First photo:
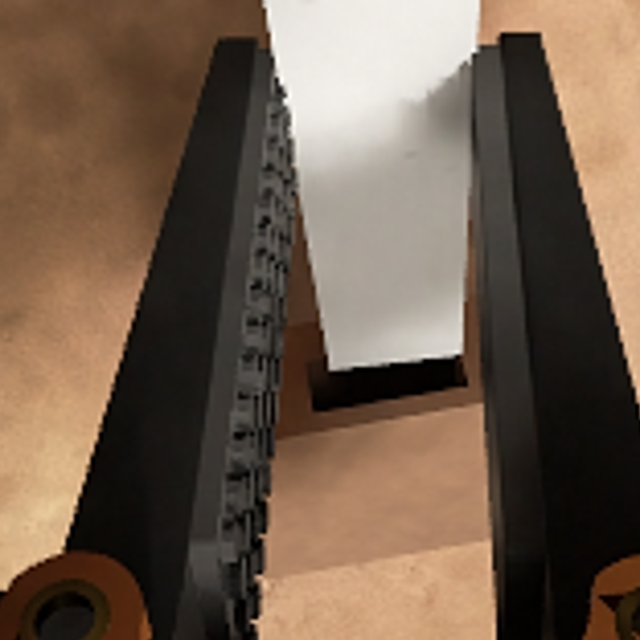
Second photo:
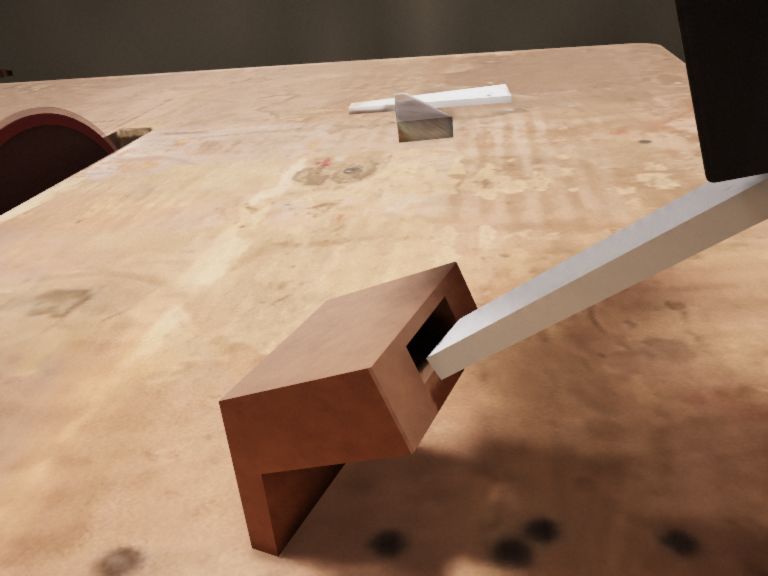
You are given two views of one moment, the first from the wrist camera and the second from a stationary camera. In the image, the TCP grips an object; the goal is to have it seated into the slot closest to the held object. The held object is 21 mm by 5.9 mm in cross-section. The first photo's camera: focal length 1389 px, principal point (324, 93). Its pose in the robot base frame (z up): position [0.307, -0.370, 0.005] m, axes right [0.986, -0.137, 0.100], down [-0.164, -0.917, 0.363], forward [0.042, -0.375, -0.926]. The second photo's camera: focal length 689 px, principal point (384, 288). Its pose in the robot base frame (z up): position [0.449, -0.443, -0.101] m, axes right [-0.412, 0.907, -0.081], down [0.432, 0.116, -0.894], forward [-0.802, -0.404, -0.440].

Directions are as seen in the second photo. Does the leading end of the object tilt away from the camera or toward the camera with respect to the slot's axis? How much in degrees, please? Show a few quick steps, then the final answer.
If it were straight, the object would be seen about 61° from end-on
It's seen about 57° from end-on
Its tail end leans 61 - 57 = 4° toward the camera, so its leading end points away from the camera
So: Away, 4°
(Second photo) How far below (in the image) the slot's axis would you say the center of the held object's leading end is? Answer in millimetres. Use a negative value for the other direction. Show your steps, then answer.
Leading end at (450, 347), slot at (435, 337)
Gap along the axis ≈ 3.9 mm
Pushed straight in, it lands at (436, 351)
Its miss has a component of 13.3 px down in the image
Scale that way ≈ 4.26 px/mm
Offset = 13.3 / 4.26 = 3.1 mm
So: +3.1
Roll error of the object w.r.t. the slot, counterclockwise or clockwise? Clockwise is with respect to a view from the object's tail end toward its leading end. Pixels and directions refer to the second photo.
Clockwise
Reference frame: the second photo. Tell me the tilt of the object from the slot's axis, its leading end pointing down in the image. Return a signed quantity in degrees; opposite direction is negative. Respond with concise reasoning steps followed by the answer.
Leading end at (450, 347)
50 mm back along its center line: (646, 245)
If it were straight, that would be at (673, 298)
The difference has a component of 57.3 px up in the image
At about 5.23 px/mm, that's 57.3 / 5.23 = 11.0 mm
Its tail end leans asin(11.0 / 50) = 13° that way, so its leading end points down in the image
So: +13
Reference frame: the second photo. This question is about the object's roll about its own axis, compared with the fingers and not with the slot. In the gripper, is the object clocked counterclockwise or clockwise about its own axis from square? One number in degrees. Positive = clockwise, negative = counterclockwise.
-7
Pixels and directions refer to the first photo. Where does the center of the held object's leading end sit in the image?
(393, 345)
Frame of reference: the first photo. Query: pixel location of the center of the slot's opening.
(385, 373)
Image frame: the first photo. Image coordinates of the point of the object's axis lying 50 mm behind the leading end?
(384, 204)
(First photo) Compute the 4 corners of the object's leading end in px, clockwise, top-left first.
(326, 335), (455, 320), (461, 354), (330, 370)
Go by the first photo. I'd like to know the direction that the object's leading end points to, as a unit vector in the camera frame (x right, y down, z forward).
[0.07, 0.52, 0.85]
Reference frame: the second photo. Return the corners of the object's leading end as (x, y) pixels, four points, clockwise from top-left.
(459, 318), (473, 338), (441, 380), (426, 358)
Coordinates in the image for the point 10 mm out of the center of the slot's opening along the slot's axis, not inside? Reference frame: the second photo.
(472, 329)
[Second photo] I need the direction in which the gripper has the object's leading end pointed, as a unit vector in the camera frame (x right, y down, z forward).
[-0.69, 0.44, 0.57]
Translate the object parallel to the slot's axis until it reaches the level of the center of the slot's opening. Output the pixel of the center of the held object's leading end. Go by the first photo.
(394, 358)
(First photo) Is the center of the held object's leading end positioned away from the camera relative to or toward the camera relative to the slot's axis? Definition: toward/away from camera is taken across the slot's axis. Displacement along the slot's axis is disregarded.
Away
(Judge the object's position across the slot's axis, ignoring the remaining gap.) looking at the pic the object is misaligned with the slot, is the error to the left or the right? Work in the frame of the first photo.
to the right
